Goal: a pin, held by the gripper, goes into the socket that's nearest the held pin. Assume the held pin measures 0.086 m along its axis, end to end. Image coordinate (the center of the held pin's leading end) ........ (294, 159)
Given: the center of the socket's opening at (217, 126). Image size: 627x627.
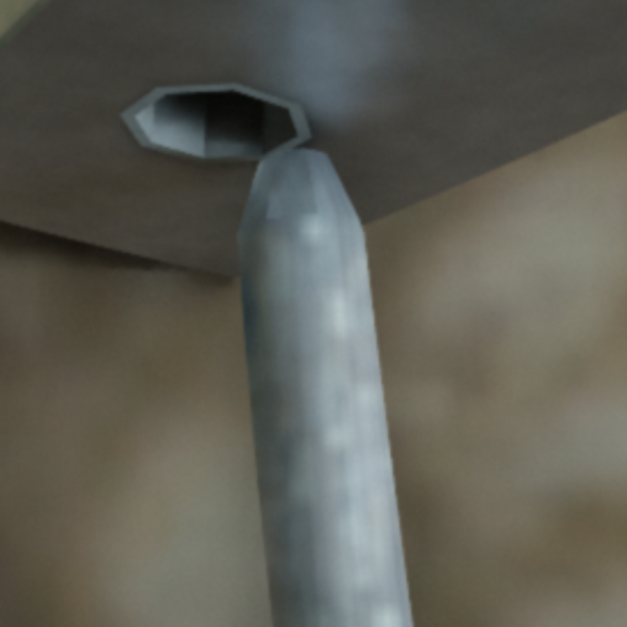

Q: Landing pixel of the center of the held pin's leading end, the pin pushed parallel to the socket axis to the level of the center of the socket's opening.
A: (294, 137)
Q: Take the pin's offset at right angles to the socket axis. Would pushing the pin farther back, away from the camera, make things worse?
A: Yes
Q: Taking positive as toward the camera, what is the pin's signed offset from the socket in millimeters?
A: -1.6 mm
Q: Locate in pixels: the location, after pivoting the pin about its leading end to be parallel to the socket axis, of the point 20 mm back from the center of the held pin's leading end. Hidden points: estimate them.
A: (295, 420)
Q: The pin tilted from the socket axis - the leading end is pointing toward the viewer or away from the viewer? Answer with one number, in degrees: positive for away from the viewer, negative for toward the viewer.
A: -1
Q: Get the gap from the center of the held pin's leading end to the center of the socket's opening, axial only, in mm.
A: 1.8
